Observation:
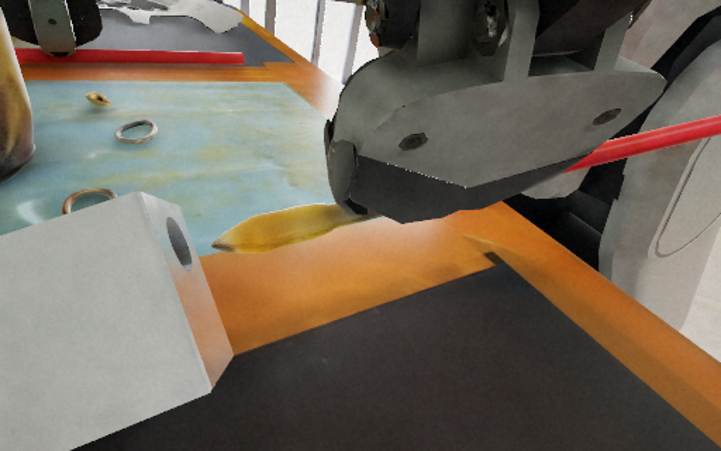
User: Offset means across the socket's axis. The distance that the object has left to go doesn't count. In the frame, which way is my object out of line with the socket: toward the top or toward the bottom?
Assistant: bottom
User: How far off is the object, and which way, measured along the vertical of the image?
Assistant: 2.9 mm toward the bottom
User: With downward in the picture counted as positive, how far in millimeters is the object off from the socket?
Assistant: +2.9 mm
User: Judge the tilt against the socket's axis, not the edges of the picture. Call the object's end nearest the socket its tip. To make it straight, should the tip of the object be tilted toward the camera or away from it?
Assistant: The tip should be tilted 3.7° away from the camera.
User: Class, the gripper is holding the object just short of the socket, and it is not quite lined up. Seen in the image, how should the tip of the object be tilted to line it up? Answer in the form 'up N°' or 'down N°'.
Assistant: down 6.6°
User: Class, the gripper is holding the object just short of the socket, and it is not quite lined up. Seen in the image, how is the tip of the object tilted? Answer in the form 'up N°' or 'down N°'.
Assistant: up 6.6°
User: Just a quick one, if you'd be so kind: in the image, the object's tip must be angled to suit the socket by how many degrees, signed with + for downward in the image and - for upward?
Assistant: +6.6°
